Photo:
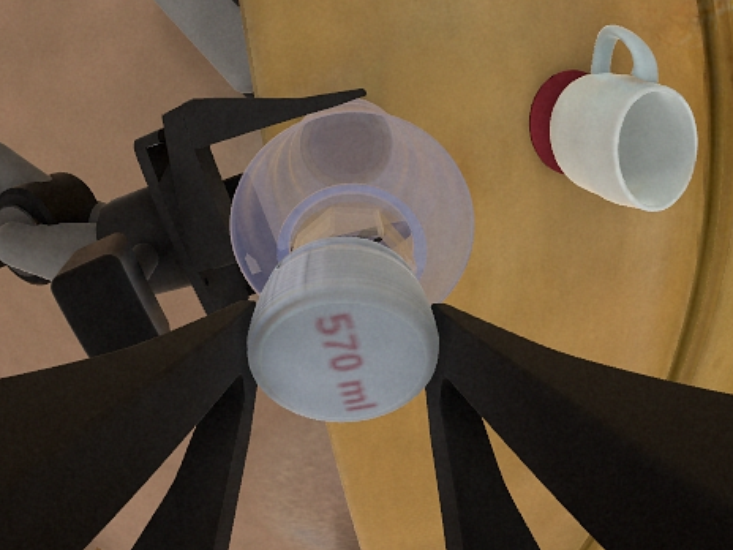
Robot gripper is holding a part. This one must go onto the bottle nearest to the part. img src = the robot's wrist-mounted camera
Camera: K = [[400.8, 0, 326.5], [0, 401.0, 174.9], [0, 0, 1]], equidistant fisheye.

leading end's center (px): (342, 305)
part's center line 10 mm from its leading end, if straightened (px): (341, 332)
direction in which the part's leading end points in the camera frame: [0.02, -0.29, 0.96]
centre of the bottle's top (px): (351, 288)
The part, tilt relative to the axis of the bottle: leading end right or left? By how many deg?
1° left
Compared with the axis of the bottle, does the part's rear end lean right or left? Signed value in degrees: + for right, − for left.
1
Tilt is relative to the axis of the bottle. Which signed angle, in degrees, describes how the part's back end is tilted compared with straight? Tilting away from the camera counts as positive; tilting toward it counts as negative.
+5°
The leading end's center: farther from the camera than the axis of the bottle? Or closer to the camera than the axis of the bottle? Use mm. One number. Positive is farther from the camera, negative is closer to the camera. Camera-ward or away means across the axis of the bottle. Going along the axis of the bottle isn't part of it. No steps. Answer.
2.9
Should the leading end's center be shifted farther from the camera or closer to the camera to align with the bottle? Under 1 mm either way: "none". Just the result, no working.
closer
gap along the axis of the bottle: 1.9 mm
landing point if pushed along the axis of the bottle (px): (342, 300)
